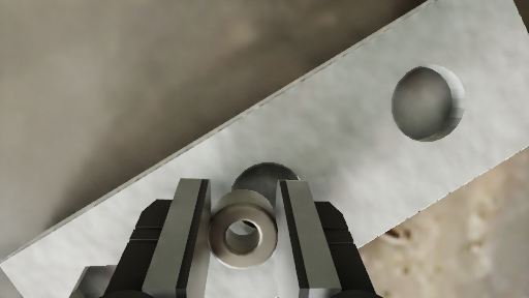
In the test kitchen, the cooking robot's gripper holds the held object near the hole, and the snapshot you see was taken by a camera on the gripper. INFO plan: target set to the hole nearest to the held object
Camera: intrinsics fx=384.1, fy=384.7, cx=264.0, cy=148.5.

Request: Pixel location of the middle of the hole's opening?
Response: [267, 200]
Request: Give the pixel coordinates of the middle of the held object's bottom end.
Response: [242, 219]
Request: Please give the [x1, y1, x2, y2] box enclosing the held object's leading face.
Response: [210, 188, 275, 249]
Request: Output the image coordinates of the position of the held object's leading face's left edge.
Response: [210, 225]
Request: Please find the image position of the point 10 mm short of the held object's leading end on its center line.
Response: [242, 236]
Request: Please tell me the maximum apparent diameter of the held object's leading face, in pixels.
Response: 65
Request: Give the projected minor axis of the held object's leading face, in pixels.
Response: 61
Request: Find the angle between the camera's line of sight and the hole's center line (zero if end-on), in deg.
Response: 16
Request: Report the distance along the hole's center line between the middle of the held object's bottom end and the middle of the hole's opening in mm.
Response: 2.1 mm
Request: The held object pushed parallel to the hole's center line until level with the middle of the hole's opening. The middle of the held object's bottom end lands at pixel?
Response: [242, 217]
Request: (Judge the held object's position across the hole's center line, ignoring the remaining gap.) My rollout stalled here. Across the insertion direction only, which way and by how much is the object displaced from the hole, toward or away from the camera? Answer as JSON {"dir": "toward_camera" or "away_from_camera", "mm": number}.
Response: {"dir": "away_from_camera", "mm": 3.3}
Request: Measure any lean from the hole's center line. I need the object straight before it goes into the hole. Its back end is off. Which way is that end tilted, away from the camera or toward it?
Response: Away from the camera.
